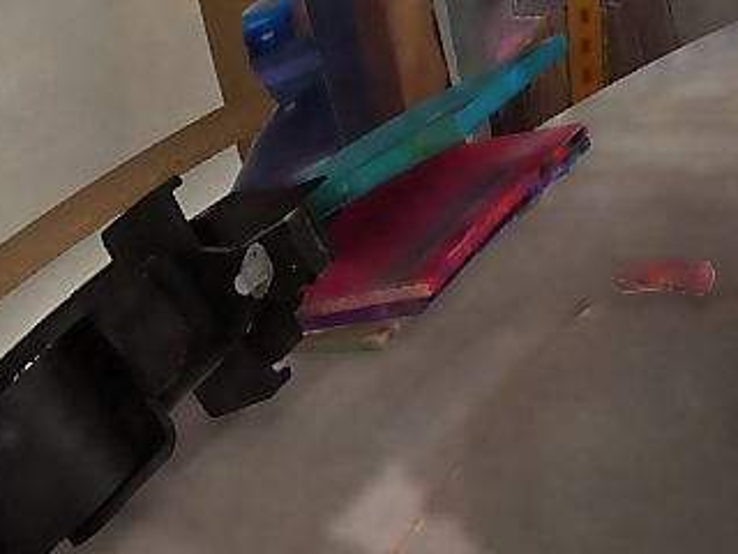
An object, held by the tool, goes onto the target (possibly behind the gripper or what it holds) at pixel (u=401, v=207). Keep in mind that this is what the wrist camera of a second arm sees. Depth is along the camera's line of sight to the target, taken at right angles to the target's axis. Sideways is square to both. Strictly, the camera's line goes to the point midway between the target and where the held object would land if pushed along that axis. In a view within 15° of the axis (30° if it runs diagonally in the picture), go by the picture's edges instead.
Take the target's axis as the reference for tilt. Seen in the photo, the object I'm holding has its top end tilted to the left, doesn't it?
Yes
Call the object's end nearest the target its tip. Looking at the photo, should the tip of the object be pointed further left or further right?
It should be pointed further left.
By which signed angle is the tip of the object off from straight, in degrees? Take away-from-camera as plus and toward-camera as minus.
-10°
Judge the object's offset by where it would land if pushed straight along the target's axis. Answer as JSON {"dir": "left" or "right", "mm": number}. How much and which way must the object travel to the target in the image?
{"dir": "left", "mm": 3.9}
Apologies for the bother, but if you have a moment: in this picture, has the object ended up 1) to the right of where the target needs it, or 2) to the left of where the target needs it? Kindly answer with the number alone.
1
